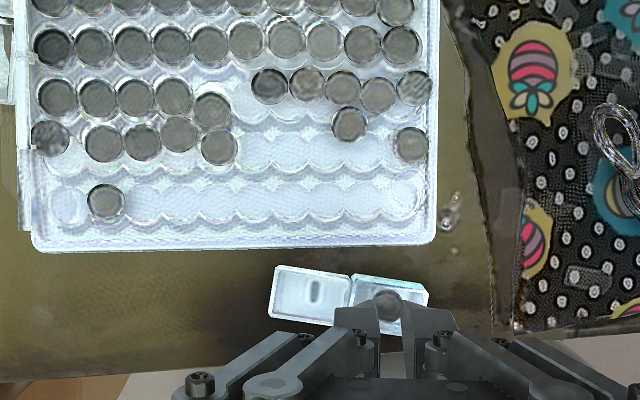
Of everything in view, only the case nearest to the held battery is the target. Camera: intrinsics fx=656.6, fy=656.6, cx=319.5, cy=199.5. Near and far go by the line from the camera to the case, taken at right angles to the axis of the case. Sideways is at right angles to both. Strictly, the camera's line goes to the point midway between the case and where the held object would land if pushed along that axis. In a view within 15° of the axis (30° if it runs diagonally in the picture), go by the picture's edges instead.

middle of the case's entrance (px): [387, 309]
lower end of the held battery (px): [386, 304]
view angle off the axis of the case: 20 deg
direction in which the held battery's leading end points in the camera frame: [0.05, -0.05, 1.00]
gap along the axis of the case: 1.9 mm
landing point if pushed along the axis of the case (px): [386, 303]
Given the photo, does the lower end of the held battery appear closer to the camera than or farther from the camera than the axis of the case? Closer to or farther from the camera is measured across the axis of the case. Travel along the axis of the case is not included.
closer
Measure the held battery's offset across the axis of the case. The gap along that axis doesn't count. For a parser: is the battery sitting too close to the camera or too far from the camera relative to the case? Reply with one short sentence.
It is too close to the camera.
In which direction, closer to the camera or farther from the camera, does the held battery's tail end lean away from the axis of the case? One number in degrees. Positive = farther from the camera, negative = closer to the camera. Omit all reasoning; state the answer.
-8
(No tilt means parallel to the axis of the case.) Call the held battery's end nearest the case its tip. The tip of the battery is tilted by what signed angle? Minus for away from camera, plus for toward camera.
-8°
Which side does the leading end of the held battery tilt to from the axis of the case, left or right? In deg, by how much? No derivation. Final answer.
right, 3 deg
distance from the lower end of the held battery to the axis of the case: 2.3 mm
